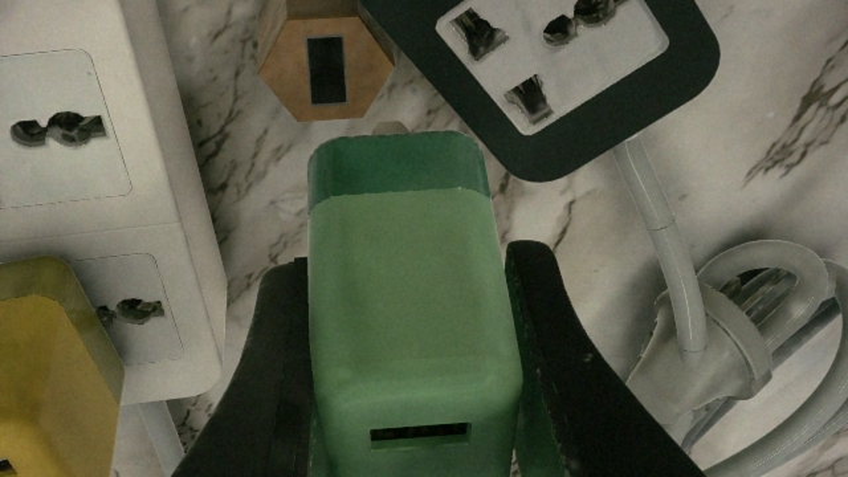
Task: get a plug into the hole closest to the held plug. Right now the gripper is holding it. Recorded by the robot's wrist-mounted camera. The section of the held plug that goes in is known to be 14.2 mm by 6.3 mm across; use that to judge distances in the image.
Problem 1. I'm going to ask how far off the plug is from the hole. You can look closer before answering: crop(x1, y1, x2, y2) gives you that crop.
crop(110, 30, 550, 470)
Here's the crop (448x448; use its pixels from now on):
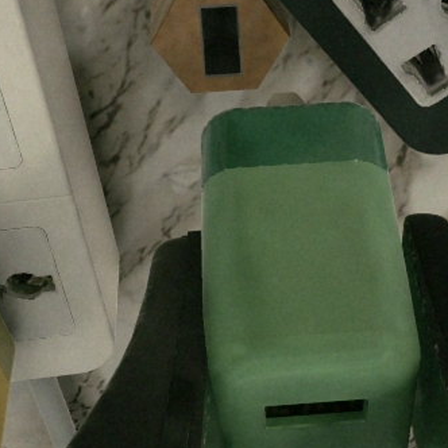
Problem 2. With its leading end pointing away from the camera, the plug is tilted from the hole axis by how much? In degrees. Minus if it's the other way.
-7.5
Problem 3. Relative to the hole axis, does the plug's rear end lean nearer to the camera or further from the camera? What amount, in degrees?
7.5° further
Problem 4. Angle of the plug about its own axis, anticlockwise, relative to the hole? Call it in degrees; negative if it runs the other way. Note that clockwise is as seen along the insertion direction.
0.8
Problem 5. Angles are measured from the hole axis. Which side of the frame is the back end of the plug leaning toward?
Left
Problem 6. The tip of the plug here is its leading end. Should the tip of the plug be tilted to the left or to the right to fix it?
The tip should be tilted to the left.
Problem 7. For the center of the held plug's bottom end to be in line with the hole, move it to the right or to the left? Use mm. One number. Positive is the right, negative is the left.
-9.9
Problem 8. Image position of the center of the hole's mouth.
(220, 41)
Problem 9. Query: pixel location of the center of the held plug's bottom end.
(285, 122)
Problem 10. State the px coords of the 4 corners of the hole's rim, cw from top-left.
(199, 8), (237, 6), (240, 73), (205, 75)
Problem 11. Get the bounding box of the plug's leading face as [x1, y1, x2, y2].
[268, 90, 301, 152]
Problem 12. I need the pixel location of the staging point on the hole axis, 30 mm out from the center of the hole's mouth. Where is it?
(228, 135)
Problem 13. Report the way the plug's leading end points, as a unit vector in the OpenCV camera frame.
[-0.09, -0.75, 0.66]
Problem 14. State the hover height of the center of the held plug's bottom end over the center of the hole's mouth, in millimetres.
28.1
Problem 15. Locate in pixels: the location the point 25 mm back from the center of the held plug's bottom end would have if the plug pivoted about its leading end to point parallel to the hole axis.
(299, 218)
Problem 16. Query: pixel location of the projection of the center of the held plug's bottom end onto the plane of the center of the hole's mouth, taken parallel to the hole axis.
(272, 36)
